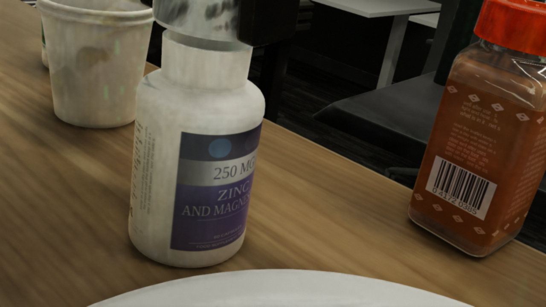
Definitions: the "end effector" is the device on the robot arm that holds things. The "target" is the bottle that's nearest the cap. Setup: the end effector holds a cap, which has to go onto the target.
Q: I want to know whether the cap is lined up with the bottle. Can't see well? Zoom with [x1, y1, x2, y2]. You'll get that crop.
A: [100, 0, 280, 180]
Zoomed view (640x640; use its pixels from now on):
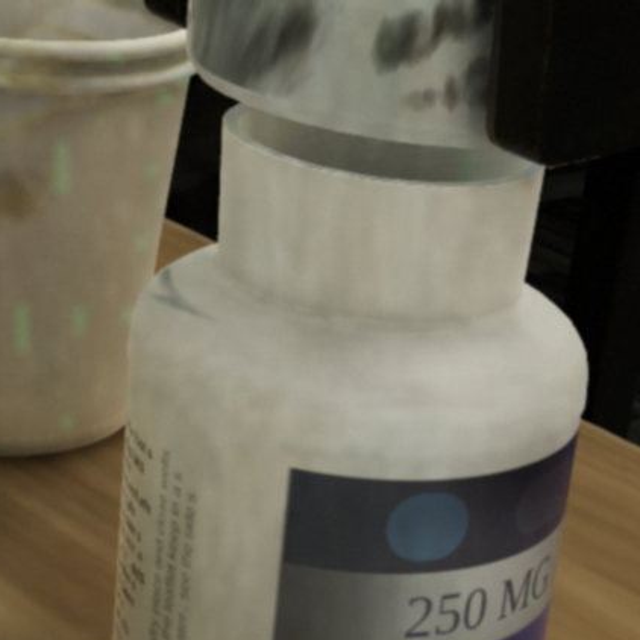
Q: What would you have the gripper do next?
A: It's lined up and straight, so slide it straight on.
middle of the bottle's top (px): (386, 136)
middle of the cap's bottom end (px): (391, 94)
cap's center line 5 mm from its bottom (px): (397, 42)
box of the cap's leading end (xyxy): [186, 43, 590, 152]
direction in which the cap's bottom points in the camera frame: [-0.17, 0.89, 0.42]
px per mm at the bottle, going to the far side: 2.6
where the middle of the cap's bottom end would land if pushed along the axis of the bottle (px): (386, 136)
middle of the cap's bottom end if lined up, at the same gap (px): (390, 94)
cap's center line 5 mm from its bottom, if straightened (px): (397, 42)
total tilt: 1°
